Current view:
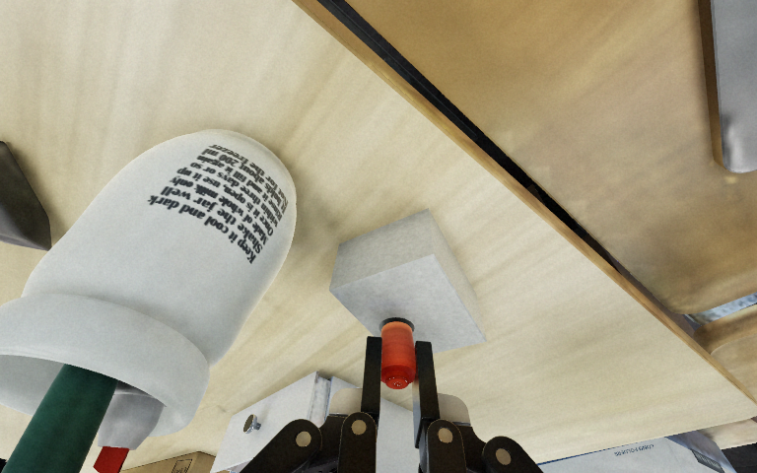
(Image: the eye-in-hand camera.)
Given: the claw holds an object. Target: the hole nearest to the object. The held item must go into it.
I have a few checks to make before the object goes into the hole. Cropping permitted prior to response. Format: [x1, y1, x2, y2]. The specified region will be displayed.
[340, 270, 480, 410]
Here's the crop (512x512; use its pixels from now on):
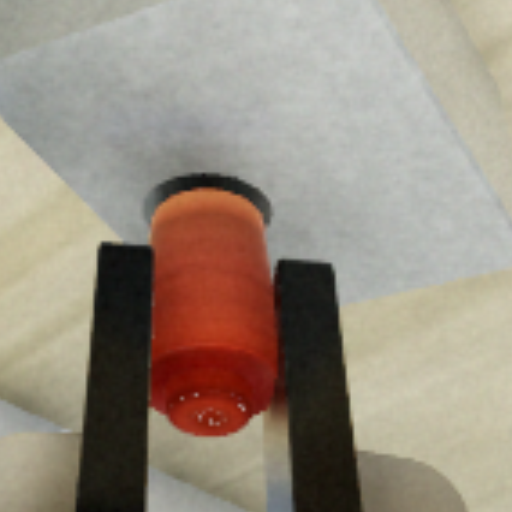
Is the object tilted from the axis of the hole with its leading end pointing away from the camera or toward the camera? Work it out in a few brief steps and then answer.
Leading end at [207, 223]
20 mm back along its center line: [208, 355]
If it were straight, that would be at [205, 361]
The difference has a component of 5.2 px toward the camera
At about 3.86 px/mm, that's 5.2 / 3.86 = 1.3 mm
Its tail end leans asin(1.3 / 20) = 4° that way, so its leading end points away from the camera
Answer: Away
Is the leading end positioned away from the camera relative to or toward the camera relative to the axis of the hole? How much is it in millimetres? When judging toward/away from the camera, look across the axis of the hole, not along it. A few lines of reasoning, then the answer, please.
Leading end at [207, 223], hole at [206, 212]
Gap along the axis ≈ 5.6 mm
Pushed straight in, it lands at [207, 188]
Its miss has a component of 23.5 px toward the camera
Scale that way ≈ 3.98 px/mm
Offset = 23.5 / 3.98 = 5.9 mm
Answer: Toward, 5.9 mm
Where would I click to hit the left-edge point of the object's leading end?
[150, 222]
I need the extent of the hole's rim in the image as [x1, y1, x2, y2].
[141, 173, 272, 248]
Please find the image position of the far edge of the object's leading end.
[206, 257]
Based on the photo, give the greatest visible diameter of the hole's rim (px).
131 px
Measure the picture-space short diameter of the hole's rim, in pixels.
74 px
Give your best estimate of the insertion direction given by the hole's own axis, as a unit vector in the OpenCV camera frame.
[0.05, -0.65, 0.76]
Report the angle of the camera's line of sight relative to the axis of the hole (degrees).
57°
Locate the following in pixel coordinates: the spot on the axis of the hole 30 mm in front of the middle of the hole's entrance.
[204, 417]
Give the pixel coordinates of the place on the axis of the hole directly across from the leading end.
[206, 246]
